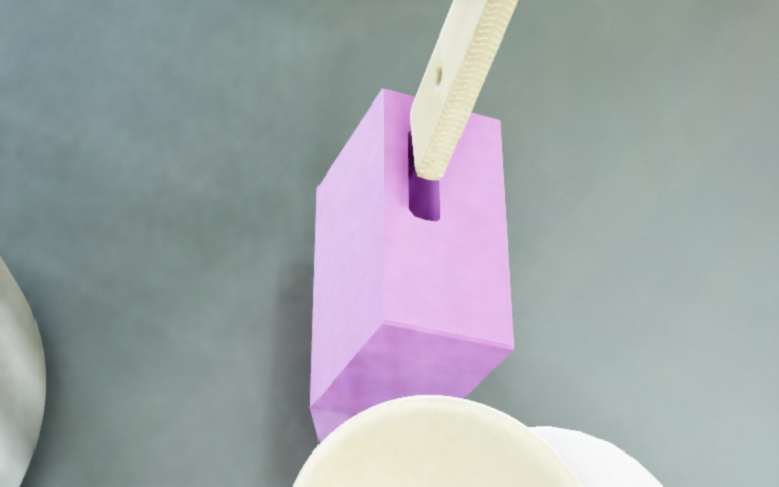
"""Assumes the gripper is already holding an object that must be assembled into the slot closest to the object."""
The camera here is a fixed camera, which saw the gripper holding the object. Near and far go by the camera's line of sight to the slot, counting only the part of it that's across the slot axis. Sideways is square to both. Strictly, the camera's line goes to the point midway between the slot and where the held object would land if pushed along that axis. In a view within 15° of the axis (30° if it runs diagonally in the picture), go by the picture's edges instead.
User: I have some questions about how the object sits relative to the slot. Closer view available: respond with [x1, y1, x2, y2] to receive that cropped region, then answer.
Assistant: [300, 0, 640, 340]
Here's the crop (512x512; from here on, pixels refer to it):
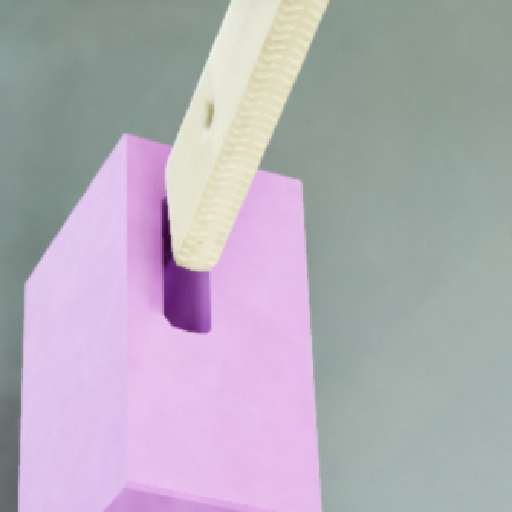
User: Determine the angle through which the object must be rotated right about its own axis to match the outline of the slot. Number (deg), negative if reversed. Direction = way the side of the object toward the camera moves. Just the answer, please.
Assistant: 1
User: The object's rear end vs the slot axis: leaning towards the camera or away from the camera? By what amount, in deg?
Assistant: 7° away
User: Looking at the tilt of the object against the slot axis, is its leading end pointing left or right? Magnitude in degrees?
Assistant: 10° right
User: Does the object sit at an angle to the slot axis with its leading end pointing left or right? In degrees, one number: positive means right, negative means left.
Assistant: 10
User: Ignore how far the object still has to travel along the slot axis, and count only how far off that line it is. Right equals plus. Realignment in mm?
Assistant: 4 mm
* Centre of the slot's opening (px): x=186, y=263
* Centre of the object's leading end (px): x=185, y=224
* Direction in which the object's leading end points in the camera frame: [-0.30, 0.67, 0.68]
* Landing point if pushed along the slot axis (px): x=162, y=255
